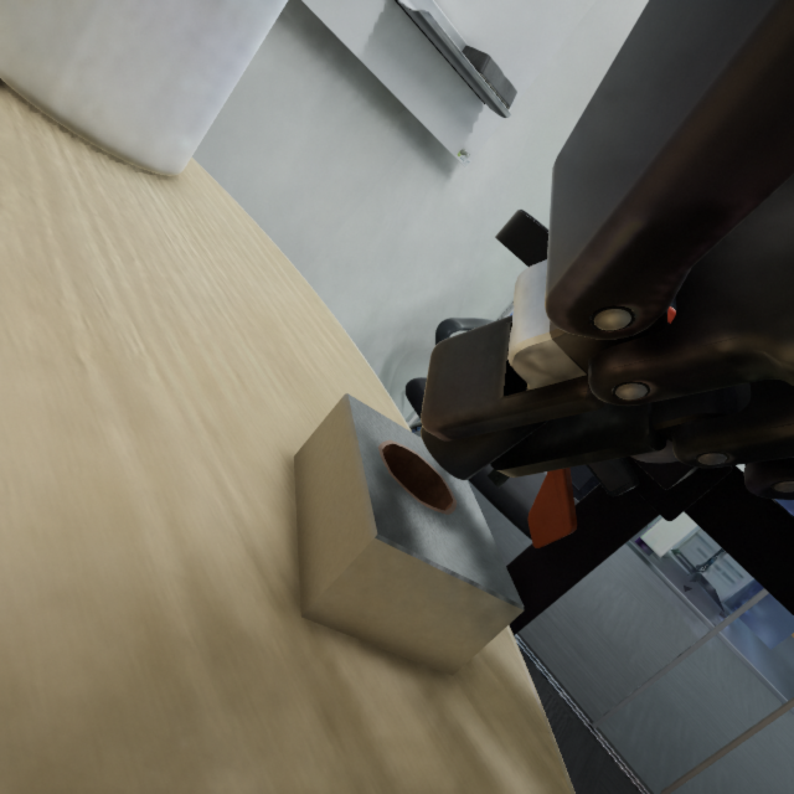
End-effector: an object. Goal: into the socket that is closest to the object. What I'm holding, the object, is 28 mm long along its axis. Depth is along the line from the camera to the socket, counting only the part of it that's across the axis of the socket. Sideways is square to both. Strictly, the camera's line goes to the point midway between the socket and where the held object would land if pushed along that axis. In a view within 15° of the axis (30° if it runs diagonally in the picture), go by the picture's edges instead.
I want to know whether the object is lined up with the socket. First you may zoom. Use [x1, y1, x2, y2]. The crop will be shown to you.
[340, 370, 510, 540]
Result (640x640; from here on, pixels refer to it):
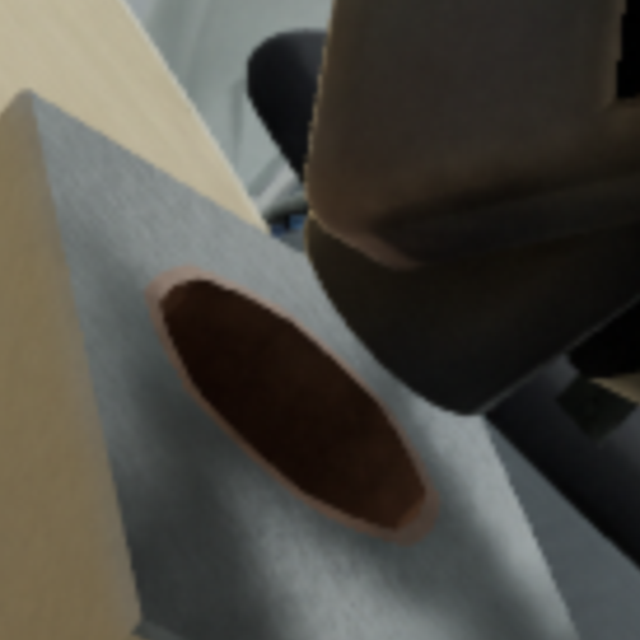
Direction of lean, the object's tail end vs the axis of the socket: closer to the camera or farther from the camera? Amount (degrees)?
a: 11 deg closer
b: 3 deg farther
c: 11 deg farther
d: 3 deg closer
d
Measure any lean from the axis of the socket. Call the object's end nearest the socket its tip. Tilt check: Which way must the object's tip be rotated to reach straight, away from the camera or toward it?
The tip must be rotated 3° toward the camera.
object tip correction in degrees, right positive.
6
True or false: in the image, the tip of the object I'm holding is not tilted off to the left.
False
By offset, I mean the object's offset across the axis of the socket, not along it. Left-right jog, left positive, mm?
1 mm
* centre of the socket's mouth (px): (295, 399)
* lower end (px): (396, 311)
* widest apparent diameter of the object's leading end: 269 px
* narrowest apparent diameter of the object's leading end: 96 px
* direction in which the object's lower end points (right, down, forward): [-0.68, 0.64, 0.36]
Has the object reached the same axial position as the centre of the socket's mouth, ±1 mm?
no
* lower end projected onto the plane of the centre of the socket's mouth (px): (306, 408)
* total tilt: 7 deg
